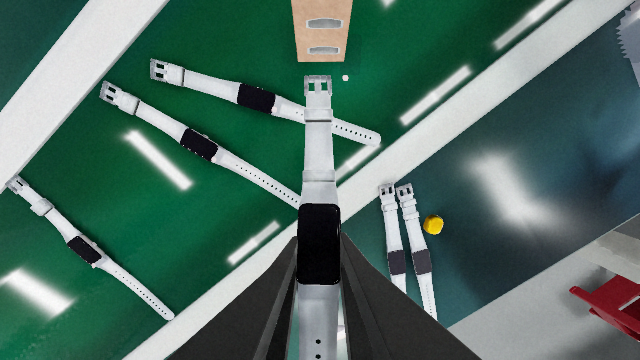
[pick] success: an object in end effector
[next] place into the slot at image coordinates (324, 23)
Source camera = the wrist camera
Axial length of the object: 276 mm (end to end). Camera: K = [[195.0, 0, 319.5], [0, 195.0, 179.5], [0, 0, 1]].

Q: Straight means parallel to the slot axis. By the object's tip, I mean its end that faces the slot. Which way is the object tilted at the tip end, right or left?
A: Right

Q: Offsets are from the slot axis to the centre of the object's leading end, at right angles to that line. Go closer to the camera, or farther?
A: Closer.

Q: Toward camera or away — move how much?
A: 16.3 mm toward the camera.

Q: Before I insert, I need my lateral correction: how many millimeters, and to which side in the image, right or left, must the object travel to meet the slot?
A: 6.6 mm, right

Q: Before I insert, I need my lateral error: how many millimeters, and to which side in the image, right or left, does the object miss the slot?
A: 6.6 mm, left
